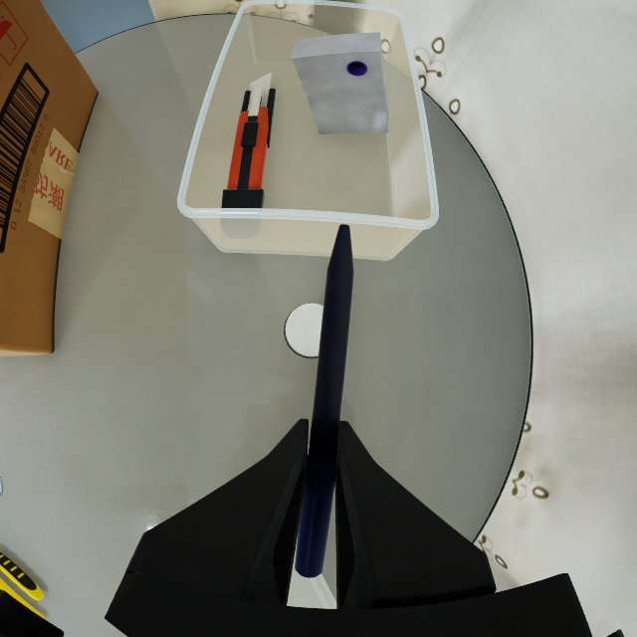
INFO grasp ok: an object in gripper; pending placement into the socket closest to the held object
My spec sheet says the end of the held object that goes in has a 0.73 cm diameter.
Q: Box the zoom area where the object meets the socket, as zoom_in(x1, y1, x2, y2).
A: zoom_in(190, 10, 530, 350)
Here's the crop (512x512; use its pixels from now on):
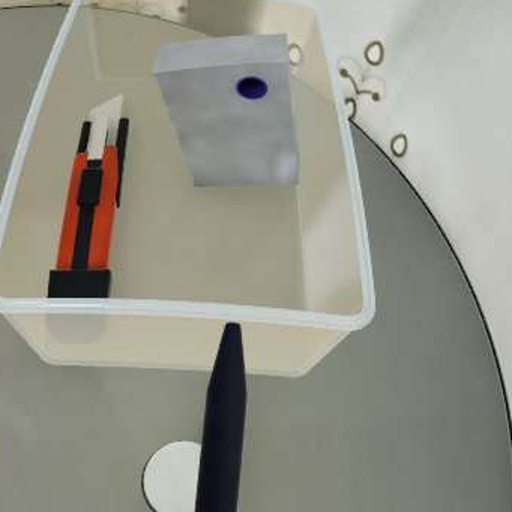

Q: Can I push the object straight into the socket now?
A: Not yet. Move the object 4.1 mm toward the viewer. Then guide it straight in.
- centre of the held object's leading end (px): (233, 321)
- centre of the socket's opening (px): (251, 88)
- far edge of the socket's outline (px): (251, 97)
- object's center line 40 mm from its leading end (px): (218, 482)
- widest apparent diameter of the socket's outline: 27 px
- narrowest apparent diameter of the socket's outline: 19 px
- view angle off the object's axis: 66°
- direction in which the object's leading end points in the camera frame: [0.10, -0.99, 0.12]
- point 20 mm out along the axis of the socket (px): (249, 125)
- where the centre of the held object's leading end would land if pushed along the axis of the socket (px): (250, 97)
